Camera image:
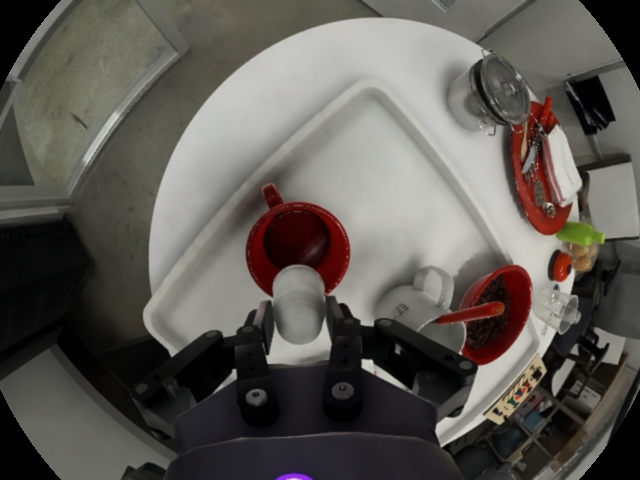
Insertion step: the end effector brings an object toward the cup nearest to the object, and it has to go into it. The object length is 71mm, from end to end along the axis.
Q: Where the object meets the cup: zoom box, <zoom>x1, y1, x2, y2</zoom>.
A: <zoom>140, 140, 410, 410</zoom>
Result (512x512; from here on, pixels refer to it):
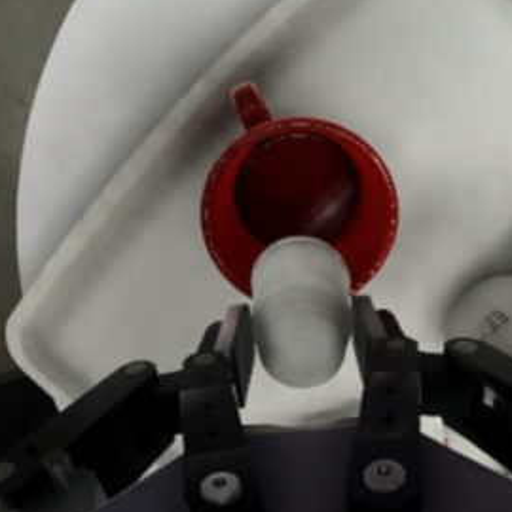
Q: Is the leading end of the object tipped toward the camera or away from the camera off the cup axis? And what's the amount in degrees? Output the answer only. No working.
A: 0°
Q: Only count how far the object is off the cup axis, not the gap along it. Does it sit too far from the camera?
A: Yes.
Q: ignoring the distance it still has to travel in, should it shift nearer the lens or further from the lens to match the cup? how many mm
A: nearer the lens, 29.5 mm
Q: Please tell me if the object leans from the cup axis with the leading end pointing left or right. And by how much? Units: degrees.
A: 0°
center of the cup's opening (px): (300, 219)
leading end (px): (300, 282)
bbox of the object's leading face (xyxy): [251, 235, 349, 326]
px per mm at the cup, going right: 2.2
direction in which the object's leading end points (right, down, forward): [-0.09, -0.15, 0.98]
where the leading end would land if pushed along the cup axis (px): (300, 281)
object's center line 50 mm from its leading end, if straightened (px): (302, 329)
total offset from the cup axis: 2.96 cm
